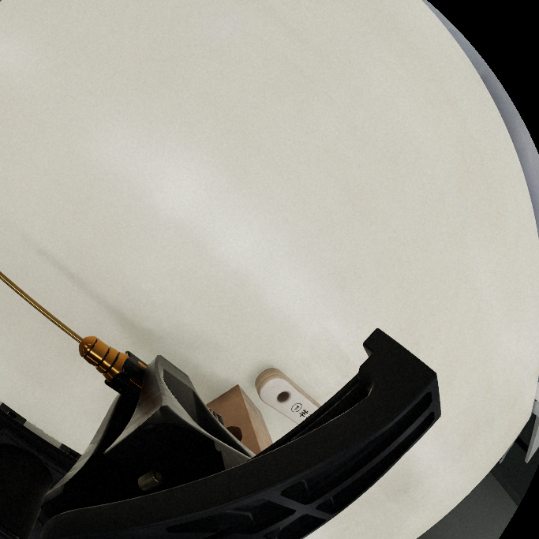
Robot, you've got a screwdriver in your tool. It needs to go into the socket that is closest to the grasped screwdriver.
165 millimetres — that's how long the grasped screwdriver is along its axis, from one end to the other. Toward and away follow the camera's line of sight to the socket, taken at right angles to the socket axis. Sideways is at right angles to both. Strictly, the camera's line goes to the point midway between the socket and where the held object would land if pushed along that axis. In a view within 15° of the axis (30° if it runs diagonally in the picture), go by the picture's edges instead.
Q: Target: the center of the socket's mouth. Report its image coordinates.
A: [226, 440]
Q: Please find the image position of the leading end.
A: [211, 430]
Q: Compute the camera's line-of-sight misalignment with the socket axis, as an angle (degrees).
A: 49
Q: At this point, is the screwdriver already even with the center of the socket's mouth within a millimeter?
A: No
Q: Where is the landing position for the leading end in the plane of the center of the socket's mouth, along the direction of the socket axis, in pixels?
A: [236, 454]
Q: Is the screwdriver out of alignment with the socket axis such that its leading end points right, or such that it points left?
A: Right
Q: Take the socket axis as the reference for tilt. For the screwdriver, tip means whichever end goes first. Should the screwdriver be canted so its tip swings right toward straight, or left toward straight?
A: Left
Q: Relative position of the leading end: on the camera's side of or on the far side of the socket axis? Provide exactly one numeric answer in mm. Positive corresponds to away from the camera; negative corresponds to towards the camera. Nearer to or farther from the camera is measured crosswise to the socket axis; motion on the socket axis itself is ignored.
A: -17
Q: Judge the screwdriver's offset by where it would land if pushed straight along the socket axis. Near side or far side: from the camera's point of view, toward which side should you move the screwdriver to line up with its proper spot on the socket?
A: Far side
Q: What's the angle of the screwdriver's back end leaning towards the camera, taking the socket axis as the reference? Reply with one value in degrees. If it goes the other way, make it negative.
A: 1
